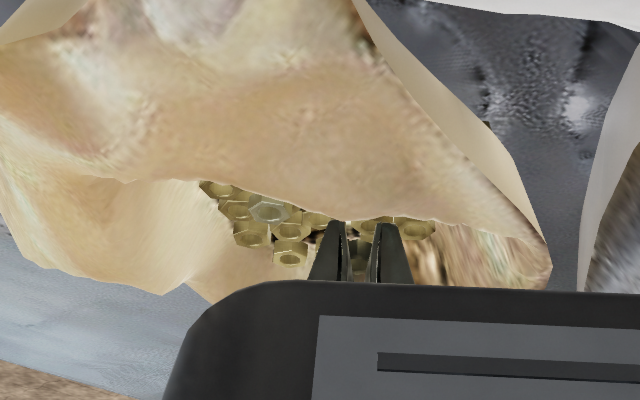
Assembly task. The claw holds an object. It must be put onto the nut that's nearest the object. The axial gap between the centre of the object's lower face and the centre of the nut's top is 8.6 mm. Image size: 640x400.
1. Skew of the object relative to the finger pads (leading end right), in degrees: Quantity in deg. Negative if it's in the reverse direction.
0

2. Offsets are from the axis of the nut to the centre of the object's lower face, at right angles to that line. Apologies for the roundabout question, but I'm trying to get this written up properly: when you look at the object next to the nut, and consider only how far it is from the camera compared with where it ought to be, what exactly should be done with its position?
Move it farther from the camera

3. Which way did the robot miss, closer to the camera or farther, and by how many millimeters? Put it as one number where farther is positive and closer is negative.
-3.1 mm

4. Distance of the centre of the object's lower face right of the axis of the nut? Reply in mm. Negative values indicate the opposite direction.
+8.2

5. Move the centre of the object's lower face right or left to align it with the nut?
left

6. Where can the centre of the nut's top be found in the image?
(319, 220)

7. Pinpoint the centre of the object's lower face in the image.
(357, 249)

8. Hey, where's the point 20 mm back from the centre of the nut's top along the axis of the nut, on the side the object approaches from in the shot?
(315, 303)

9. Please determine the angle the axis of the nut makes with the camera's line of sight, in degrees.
58°

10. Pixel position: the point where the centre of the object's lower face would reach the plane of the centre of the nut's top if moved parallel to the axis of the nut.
(358, 214)
